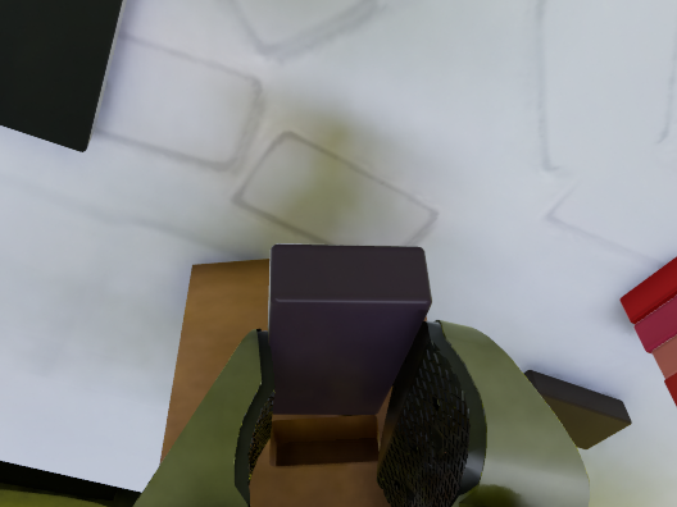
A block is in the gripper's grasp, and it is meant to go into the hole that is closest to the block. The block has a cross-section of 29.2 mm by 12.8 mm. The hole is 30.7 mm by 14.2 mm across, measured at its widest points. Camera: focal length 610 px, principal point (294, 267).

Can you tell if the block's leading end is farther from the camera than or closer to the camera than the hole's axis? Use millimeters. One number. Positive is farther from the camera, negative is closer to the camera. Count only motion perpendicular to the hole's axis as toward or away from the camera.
+3.8

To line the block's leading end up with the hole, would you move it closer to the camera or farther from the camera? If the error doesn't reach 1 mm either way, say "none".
Closer

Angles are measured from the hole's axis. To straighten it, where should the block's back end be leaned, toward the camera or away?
It should be leaned away from the camera.

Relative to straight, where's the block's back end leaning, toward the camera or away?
It's leaning toward the camera.

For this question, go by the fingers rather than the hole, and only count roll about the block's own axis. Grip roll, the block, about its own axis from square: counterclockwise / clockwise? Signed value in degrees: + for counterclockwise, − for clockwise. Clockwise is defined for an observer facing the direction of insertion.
+2

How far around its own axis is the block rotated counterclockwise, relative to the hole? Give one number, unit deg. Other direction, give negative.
0

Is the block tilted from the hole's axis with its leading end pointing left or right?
Left

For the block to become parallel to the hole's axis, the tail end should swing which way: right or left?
Left
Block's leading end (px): (321, 392)
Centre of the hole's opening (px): (324, 440)
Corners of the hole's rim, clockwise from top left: (270, 420), (376, 414), (382, 461), (269, 466)
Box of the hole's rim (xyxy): [269, 414, 382, 466]
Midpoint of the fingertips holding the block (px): (333, 334)
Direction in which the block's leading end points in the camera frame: [-0.05, 0.54, 0.84]
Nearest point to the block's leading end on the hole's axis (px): (319, 405)
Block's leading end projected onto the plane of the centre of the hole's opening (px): (326, 427)
